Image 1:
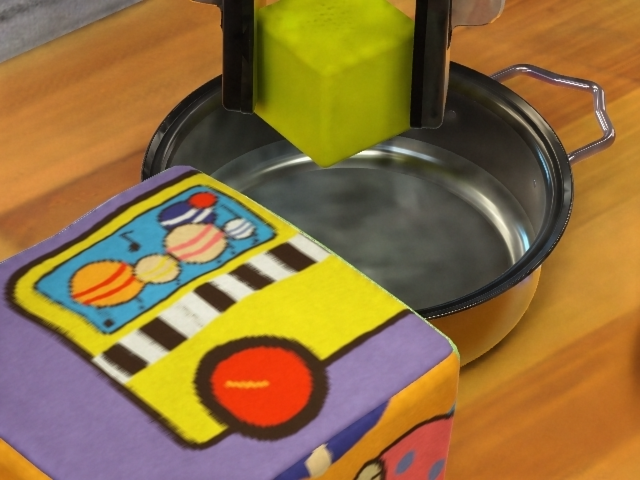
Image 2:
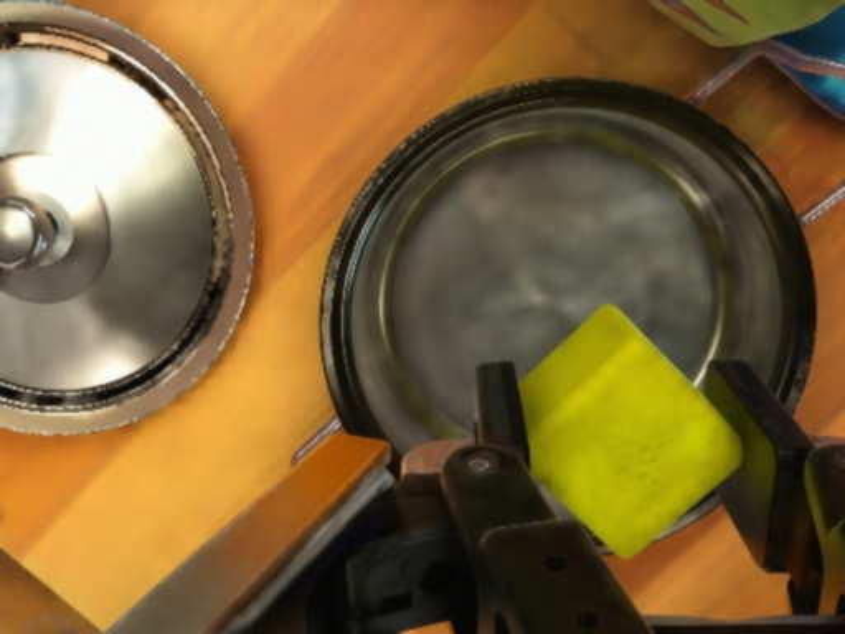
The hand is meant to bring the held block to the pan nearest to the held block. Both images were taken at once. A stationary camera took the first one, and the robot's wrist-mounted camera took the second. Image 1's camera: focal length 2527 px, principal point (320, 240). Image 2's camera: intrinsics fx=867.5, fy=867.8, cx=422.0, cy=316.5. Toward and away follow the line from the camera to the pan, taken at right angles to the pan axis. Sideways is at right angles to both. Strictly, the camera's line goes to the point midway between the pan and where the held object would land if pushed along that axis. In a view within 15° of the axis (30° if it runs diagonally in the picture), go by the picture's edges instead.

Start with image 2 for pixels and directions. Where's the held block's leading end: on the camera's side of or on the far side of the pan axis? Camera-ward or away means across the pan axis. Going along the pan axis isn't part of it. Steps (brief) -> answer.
Image 2: leading end at (602, 398), pan at (565, 332)
Image 1: leading end at (334, 119), pan at (357, 176)
Let g be the gap along the axis, d the offset away from image 2's camera, and s the offset to the right in image 2
s ≈ 0.1 mm
In image 2 it looks 15.0 mm out along the axis: 0.26 g + 0.97 d = 15.0
In image 1 it looks 13.1 mm out along the axis: 0.76 g + 0.59 d - 0.26 s = 13.1
Solving: g = 6.6 mm, d = 13.7 mm
Answer: far side

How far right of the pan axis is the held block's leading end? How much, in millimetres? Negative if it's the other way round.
+0.1

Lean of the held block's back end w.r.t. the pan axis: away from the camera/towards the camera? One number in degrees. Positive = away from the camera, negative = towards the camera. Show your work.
If it were straight, the held block would be seen about 20° from end-on
It's seen about 21° from end-on
Its back end leans 21 - 20 = 1° away from the camera, so its leading end points towards the camera
Answer: +1
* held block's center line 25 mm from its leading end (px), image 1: (336, 32)
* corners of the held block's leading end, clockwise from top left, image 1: (248, 111), (345, 68), (421, 127), (323, 173)
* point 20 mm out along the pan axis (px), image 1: (359, 108)
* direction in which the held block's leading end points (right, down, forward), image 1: [-0.01, 0.76, 0.65]
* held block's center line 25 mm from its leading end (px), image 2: (628, 446)
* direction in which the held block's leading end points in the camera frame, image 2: [0.03, -0.23, 0.97]
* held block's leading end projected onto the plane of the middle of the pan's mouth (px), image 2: (597, 389)
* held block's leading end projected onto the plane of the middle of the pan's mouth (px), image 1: (334, 141)
